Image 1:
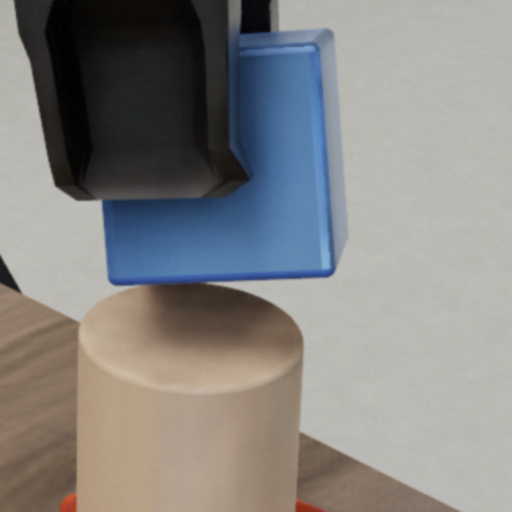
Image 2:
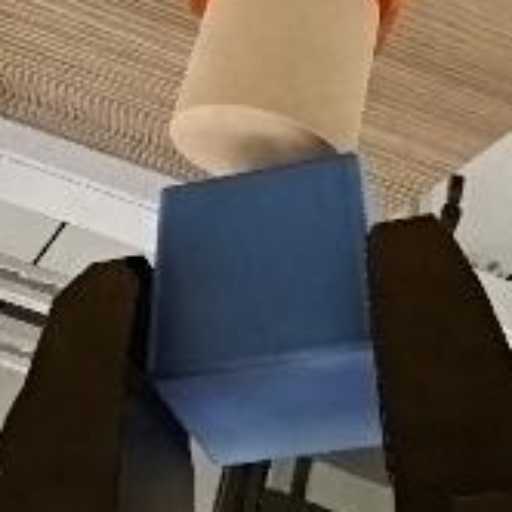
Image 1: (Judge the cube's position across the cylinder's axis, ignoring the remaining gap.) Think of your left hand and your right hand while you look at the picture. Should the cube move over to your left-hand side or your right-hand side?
It should move over to the left-hand side.
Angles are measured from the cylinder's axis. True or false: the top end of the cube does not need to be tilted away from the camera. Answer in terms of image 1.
True
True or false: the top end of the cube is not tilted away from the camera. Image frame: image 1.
False
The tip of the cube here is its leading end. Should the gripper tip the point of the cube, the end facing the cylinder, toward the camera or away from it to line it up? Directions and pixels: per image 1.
Away from it
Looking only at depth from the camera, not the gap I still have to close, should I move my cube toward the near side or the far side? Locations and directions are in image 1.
Toward the near side.
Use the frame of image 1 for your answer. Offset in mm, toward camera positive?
-3.9 mm
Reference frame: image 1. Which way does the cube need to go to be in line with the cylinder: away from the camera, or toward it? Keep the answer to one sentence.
It needs to go toward the camera.
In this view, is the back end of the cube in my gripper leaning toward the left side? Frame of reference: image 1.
Yes
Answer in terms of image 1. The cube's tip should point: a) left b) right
a
